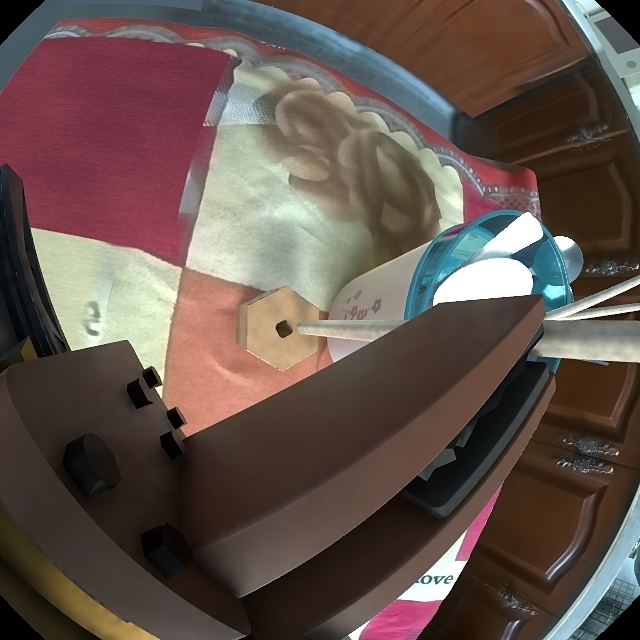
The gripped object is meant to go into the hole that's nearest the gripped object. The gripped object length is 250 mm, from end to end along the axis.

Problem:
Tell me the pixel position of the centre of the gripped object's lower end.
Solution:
(302, 327)

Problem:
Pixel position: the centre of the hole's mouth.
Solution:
(284, 328)

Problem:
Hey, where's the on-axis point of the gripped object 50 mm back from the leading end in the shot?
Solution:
(343, 329)

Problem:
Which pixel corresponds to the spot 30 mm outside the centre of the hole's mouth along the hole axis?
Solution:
(302, 331)

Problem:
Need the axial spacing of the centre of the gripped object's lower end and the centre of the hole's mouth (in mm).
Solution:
6.7 mm

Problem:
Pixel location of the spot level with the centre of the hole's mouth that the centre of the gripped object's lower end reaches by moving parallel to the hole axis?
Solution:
(298, 326)

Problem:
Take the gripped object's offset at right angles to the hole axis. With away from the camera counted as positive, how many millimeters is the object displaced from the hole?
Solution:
8.6 mm

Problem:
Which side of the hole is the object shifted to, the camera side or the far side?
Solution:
The far side, 8.6 mm.

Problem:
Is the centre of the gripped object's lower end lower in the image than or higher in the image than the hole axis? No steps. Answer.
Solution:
higher

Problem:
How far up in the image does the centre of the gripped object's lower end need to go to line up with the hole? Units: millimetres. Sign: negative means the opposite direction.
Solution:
-2.5

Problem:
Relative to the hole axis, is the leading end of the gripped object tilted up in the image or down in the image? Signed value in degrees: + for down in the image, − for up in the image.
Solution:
+1.2

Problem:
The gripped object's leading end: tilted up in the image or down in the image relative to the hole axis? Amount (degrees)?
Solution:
down, 1.2 deg

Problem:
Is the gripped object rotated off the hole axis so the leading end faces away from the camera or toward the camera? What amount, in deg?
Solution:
away, 1.0 deg
